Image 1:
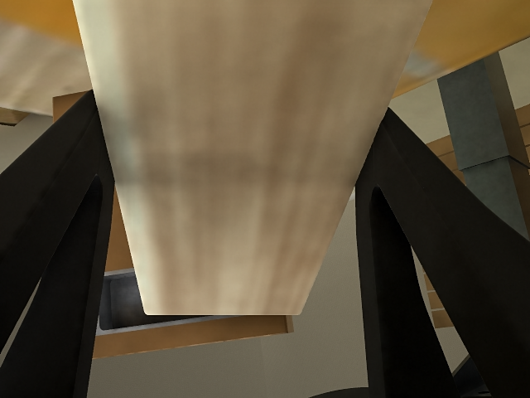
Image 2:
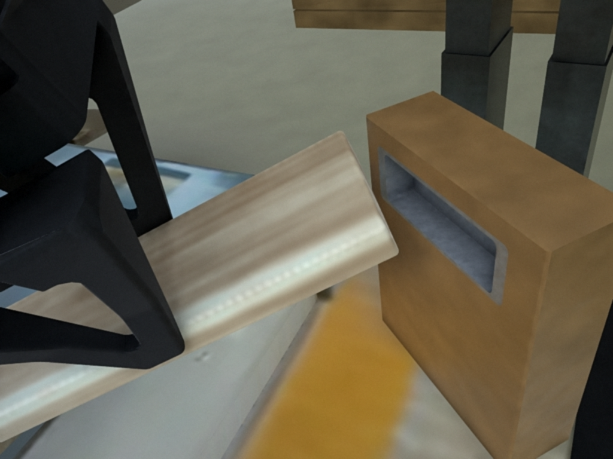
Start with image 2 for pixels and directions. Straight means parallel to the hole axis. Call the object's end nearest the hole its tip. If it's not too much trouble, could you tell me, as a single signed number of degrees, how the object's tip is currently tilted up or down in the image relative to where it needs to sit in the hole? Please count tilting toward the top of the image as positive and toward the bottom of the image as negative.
+4°

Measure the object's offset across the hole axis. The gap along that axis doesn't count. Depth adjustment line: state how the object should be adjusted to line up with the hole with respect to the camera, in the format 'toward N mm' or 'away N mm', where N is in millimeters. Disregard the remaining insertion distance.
toward 12.2 mm

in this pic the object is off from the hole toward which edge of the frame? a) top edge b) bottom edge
a

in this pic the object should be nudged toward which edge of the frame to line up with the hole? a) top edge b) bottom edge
b

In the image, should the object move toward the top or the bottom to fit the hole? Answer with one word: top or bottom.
bottom

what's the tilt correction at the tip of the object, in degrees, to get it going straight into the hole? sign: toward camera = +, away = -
-25°

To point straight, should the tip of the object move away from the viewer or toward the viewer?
away

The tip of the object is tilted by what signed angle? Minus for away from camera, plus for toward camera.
+25°
